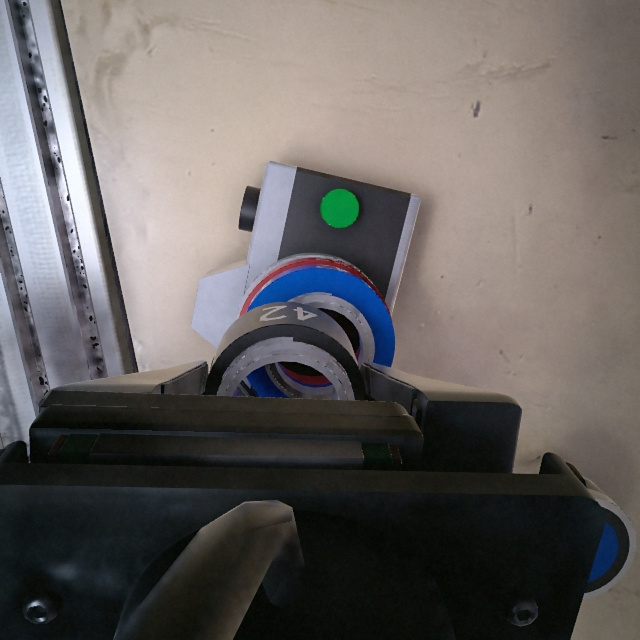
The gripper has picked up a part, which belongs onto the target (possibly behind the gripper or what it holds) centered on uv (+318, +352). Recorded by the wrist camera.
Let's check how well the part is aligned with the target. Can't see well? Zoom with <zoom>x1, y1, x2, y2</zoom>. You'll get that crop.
<zoom>120, 190, 430, 500</zoom>
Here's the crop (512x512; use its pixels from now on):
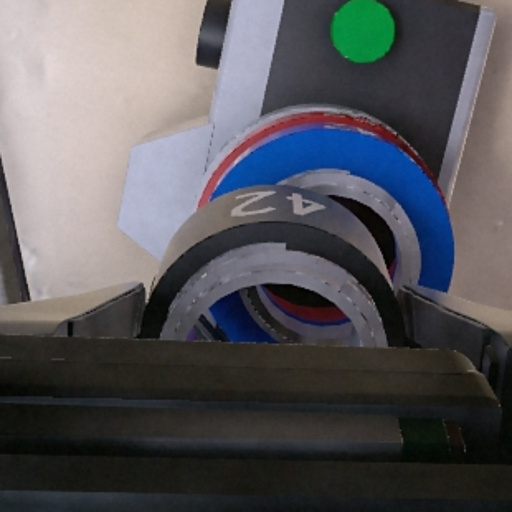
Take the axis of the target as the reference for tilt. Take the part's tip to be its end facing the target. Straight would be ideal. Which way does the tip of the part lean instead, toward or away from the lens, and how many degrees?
Toward the lens, 5°
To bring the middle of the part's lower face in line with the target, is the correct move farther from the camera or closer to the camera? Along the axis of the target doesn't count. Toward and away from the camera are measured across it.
closer
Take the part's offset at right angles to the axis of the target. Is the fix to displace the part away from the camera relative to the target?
No
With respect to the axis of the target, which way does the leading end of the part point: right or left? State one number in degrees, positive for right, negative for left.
0
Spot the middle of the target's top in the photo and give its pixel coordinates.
[327, 268]
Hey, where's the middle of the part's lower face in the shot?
[273, 295]
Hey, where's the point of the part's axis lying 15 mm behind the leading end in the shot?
[273, 323]
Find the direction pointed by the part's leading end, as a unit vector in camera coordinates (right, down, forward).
[-0.06, -0.29, 0.95]
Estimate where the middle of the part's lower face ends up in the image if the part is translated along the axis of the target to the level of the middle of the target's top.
[273, 286]
